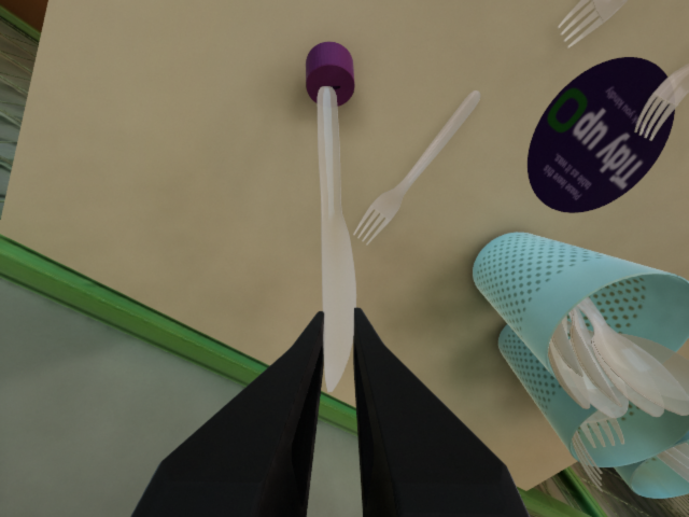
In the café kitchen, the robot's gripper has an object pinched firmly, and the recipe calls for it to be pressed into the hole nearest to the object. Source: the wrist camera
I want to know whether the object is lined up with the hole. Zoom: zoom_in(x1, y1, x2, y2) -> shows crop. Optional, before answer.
zoom_in(270, 30, 380, 140)
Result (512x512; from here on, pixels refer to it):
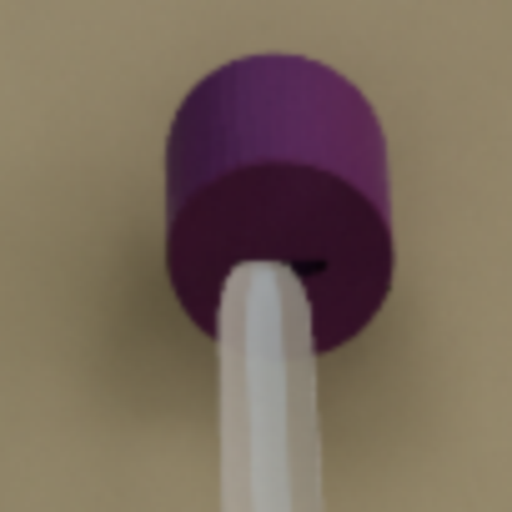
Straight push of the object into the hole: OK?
Not yet. Tilt the object's back end 6 deg further from the camera, pivoting on its leading end. Move the object 3 mm to the right and 6 mm further from the camera. Then slide it straight in.
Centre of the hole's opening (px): (281, 270)
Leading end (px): (262, 262)
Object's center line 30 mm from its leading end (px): (271, 442)
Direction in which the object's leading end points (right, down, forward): [-0.06, -0.95, 0.30]
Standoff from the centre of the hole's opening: 5 mm
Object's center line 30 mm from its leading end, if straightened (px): (269, 461)
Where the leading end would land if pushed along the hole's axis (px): (260, 232)
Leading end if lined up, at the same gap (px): (282, 299)
